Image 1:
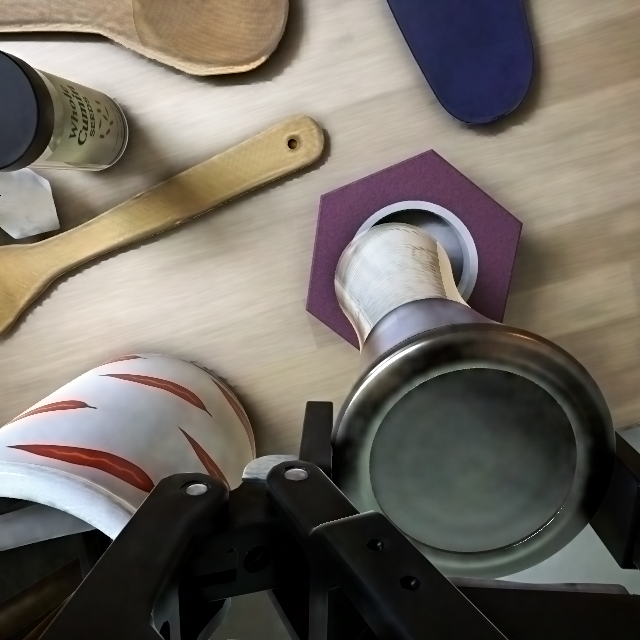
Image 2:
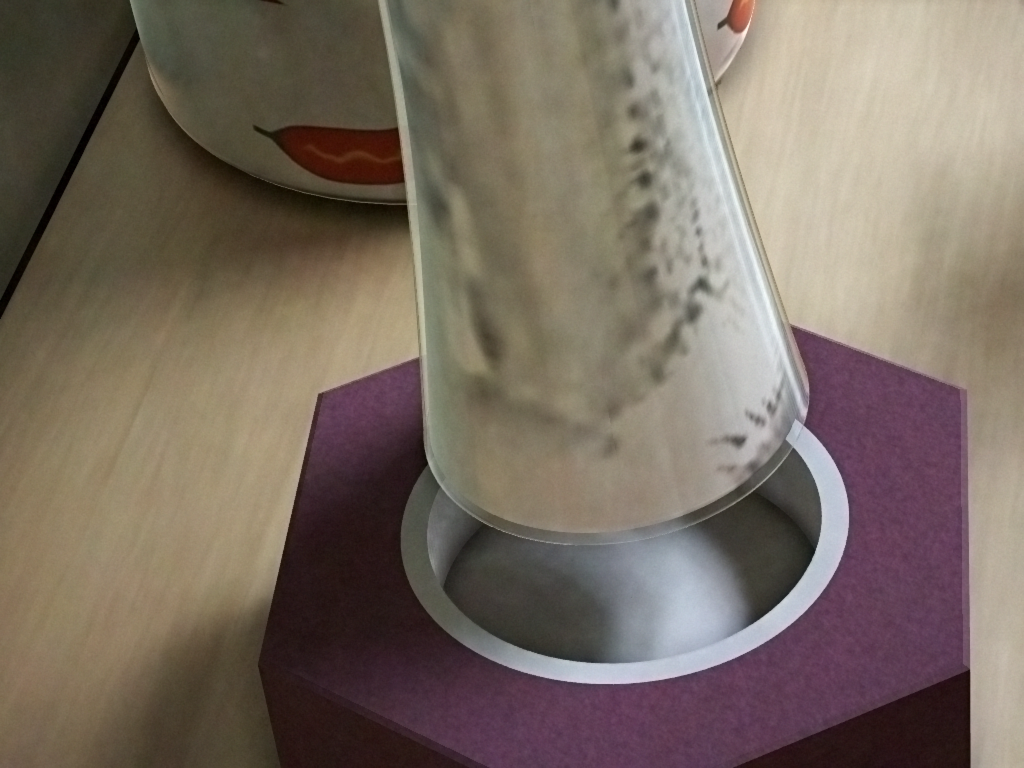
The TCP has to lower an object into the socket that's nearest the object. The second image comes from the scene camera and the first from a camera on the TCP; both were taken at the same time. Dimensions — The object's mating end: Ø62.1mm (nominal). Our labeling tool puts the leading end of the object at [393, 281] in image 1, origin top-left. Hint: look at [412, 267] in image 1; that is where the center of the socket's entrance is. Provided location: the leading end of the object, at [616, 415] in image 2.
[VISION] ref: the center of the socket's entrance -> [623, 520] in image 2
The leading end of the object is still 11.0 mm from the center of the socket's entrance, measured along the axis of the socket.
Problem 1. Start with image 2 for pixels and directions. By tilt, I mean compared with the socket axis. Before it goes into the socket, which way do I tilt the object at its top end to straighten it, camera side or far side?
Camera side
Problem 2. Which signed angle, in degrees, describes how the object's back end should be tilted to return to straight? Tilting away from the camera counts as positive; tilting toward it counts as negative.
-2°
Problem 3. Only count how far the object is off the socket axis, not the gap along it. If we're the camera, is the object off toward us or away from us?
away from us
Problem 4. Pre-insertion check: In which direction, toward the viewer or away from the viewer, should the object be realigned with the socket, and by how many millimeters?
Toward the viewer, 12.6 mm
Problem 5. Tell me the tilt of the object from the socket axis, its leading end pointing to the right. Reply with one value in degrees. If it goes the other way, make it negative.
4
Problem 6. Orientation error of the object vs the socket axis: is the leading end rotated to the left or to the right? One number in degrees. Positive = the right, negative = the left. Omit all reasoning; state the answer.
4
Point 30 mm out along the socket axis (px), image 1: [419, 275]
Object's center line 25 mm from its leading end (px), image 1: [397, 292]
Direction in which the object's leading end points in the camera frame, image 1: [0.02, -0.28, 0.96]
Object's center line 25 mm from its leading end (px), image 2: [592, 294]
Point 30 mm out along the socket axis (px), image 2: [608, 378]
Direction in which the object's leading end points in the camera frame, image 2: [0.17, 0.76, 0.63]
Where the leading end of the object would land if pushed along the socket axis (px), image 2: [621, 466]
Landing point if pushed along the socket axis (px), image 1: [391, 278]
